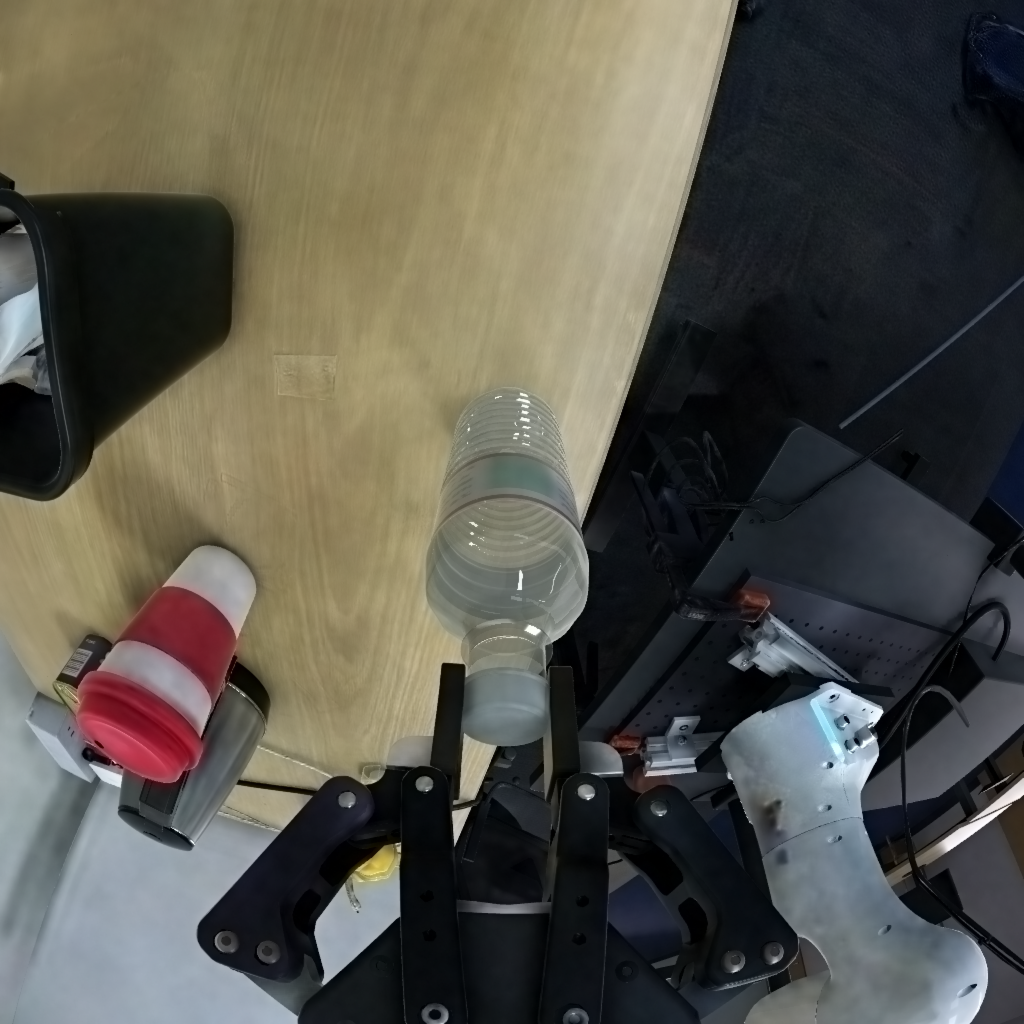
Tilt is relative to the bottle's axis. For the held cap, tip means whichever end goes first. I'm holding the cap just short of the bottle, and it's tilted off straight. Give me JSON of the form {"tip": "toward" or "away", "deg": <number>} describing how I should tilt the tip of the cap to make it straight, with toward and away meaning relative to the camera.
{"tip": "away", "deg": 4}
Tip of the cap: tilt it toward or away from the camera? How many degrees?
Away, 4°
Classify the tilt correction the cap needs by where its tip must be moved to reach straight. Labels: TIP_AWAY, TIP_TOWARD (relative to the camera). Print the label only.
TIP_AWAY
